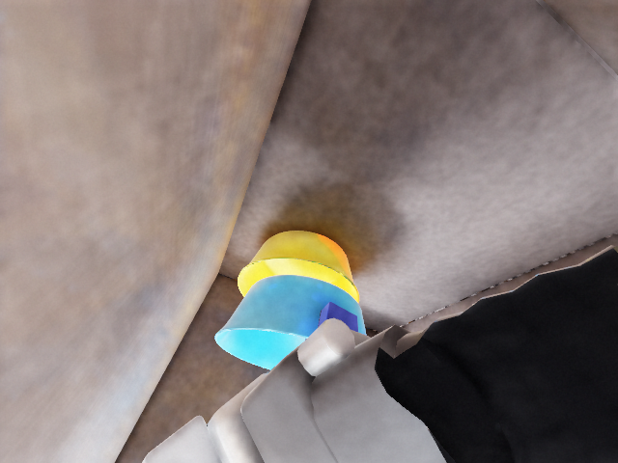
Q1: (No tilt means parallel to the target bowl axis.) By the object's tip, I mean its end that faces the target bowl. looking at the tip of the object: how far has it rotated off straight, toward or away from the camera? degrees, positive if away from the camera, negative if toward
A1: -3°
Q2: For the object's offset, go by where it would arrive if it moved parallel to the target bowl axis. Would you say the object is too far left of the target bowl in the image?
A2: No
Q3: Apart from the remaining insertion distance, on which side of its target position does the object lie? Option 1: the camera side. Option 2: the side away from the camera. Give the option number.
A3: 1
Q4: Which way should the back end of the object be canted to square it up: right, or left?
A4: It should be canted right.
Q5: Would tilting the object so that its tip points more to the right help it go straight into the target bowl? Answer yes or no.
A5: no
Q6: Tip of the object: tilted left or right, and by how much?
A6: Right by 3°
